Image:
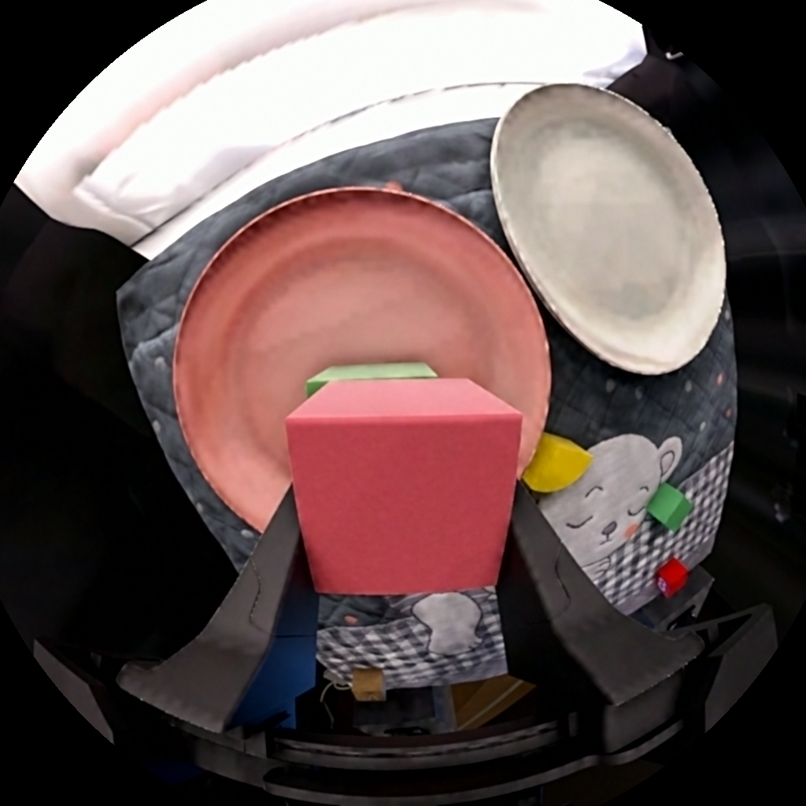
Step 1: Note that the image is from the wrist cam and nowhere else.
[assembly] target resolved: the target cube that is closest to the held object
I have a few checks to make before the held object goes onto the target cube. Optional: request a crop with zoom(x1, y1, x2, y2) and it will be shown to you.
zoom(240, 260, 540, 560)
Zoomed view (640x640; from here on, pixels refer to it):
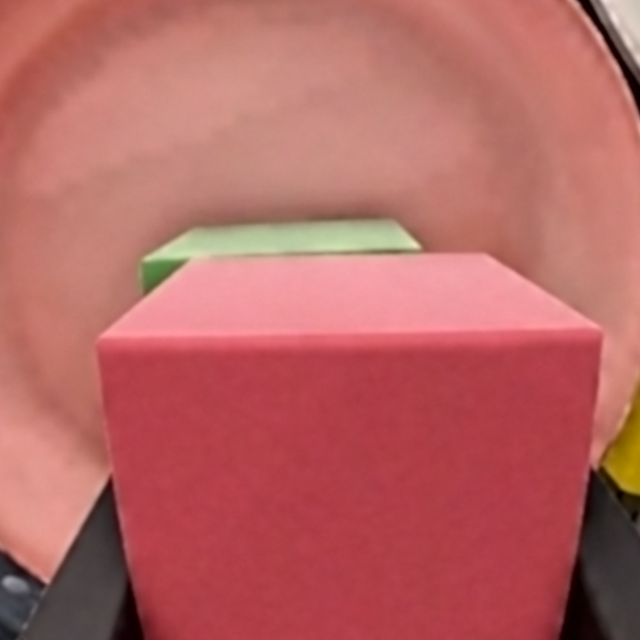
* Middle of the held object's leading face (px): x=341, y=396
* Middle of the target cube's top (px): x=286, y=391
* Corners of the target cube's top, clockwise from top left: x=135, y=259, x=425, y=246, x=425, y=505, x=169, y=512
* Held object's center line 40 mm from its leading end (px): x=351, y=515
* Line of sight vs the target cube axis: 21°
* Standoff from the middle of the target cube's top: 3 mm
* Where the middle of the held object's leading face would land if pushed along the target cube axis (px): x=341, y=389
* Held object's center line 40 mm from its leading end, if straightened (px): x=348, y=517

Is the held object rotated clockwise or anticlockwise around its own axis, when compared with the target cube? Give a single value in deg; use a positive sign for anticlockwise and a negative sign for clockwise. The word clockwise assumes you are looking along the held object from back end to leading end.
-1

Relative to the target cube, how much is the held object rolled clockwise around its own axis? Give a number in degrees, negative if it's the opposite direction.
+1

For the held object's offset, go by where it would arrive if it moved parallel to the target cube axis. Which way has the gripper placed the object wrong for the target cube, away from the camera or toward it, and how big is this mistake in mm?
Toward the camera, 1 mm.

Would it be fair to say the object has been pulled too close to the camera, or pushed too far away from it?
pulled

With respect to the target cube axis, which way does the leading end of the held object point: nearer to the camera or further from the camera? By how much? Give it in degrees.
0°

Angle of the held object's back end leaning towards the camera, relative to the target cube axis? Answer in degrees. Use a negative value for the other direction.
0

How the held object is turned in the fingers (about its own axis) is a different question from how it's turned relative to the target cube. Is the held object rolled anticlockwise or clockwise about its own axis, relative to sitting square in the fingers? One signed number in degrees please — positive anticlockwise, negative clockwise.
-1

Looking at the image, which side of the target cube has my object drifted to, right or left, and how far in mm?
Right, 10 mm
